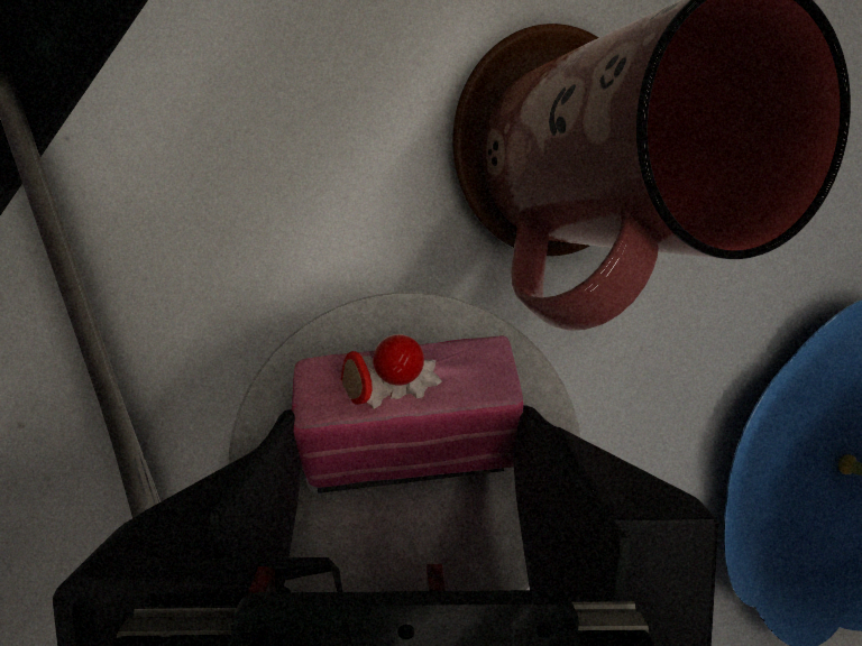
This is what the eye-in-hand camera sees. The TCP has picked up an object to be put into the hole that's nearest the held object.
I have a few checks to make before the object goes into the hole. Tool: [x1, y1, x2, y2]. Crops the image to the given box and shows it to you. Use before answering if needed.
[250, 206, 690, 646]
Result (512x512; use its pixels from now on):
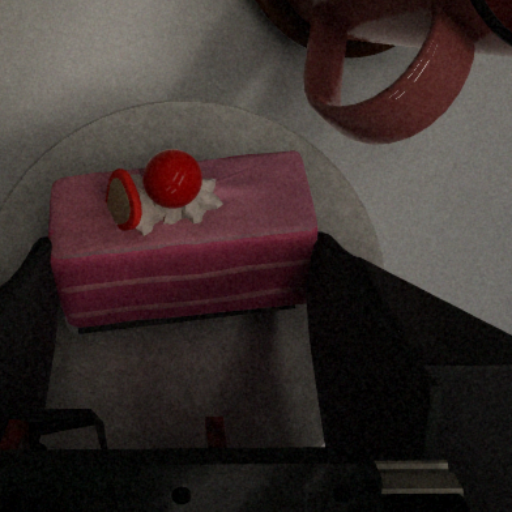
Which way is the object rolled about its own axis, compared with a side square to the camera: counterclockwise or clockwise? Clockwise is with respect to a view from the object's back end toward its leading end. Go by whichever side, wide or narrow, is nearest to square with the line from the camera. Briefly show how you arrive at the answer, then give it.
Across its leading end, its midline runs from [66, 288] to [302, 258]
Square to the camera, that would run from [66, 291] to [301, 254]
So it's rolled about 2° clockwise
Final answer: clockwise
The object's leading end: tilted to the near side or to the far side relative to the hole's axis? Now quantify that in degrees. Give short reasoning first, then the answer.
Leading end at [185, 272]
30 mm back along its center line: [176, 213]
If it were straight, that would be at [182, 233]
The difference has a component of 21.9 px to the far side
At about 3.75 px/mm, that's 21.9 / 3.75 = 5.8 mm
Its back end leans asin(5.8 / 30) = 11° that way, so its leading end points to the near side
Final answer: 11° to the near side
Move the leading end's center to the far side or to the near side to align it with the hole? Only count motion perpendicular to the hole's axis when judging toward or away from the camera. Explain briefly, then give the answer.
Leading end at [185, 272], hole at [181, 270]
Gap along the axis ≈ 4.1 mm
Pushed straight in, it lands at [185, 277]
Its miss has a component of 7.5 px to the near side
Scale that way ≈ 3.33 px/mm
Offset = 7.5 / 3.33 = 2.3 mm
Final answer: far side
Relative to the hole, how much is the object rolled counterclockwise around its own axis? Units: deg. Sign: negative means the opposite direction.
-2
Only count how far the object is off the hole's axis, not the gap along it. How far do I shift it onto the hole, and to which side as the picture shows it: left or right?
0.9 mm to the left
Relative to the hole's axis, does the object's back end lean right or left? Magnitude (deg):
2° left
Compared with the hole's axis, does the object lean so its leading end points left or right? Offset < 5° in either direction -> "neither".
neither
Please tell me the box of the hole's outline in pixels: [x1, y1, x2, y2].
[59, 207, 311, 342]
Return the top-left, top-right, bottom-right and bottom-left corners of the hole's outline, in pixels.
[59, 238], [288, 207], [311, 305], [64, 342]
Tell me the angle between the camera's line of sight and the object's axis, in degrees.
30
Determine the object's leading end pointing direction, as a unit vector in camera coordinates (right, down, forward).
[0.04, 0.65, 0.76]
